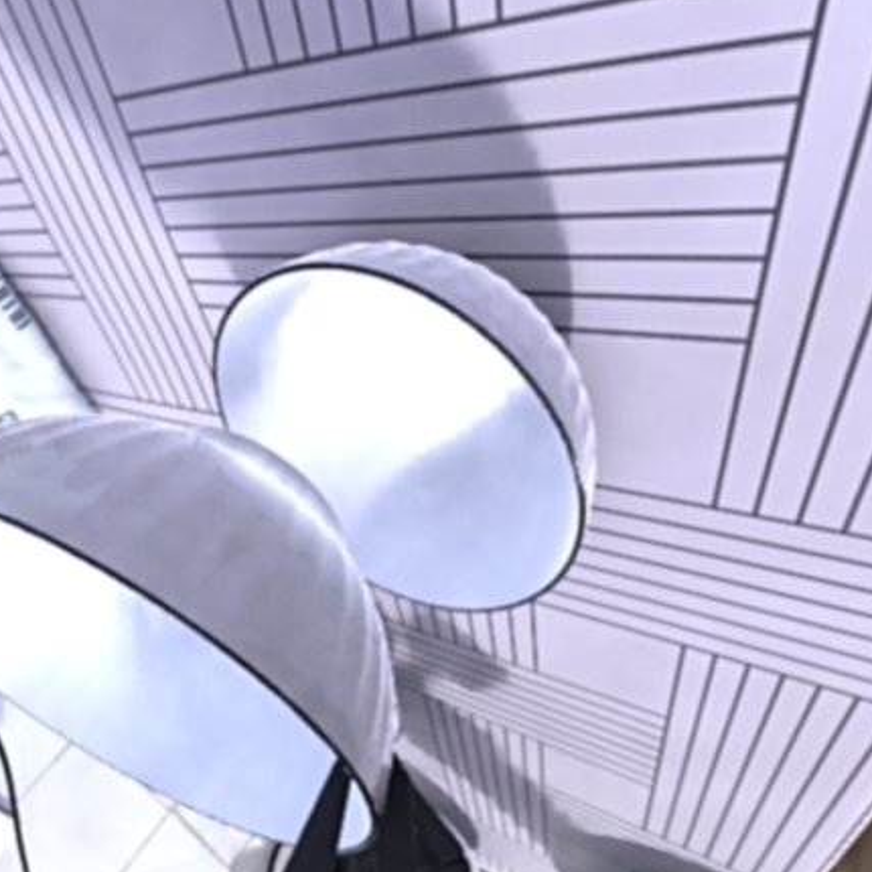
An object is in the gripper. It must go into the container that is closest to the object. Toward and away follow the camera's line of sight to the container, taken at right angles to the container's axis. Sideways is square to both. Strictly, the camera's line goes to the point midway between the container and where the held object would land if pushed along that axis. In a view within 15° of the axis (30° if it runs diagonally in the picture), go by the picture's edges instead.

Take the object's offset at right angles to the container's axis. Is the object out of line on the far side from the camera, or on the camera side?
On the camera side, 5 mm.

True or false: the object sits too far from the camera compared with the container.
False

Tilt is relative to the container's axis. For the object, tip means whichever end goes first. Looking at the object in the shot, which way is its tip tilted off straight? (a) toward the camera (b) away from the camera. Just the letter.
b

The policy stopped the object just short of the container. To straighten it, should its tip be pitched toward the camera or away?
Its tip should be pitched toward the camera.

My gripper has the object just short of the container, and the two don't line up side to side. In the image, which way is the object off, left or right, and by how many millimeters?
Left, 18 mm

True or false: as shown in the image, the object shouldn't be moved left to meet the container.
True

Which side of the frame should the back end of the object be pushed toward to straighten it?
Left

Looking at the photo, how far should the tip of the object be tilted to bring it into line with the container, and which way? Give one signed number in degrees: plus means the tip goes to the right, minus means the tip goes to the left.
6°
